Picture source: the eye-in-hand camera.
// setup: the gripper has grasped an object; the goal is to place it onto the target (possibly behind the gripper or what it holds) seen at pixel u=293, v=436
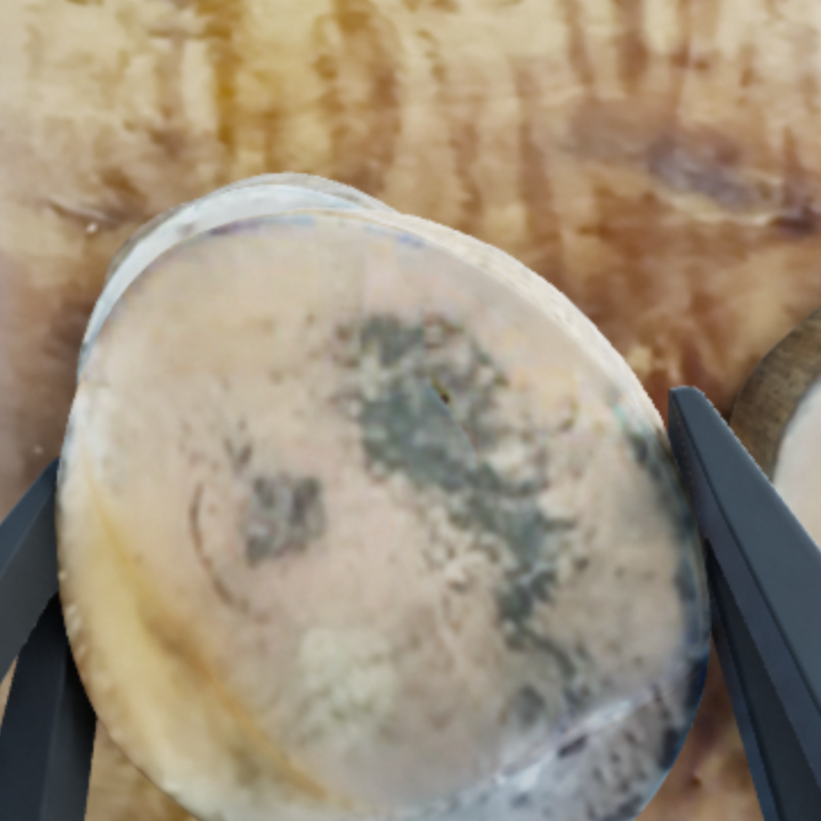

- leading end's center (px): [395, 470]
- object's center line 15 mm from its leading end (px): [381, 507]
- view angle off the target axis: 19°
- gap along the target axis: 9 mm
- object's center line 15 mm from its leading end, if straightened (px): [391, 513]
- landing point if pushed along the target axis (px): [398, 450]
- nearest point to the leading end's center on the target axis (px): [283, 455]

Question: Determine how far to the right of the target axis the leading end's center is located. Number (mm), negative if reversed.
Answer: +16

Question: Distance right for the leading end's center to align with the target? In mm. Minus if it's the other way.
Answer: -16

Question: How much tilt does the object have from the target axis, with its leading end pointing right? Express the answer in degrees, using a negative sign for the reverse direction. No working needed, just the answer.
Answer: +5

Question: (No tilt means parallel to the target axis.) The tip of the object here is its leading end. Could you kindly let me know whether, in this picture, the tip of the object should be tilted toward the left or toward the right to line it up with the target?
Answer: The tip should be tilted toward the left.
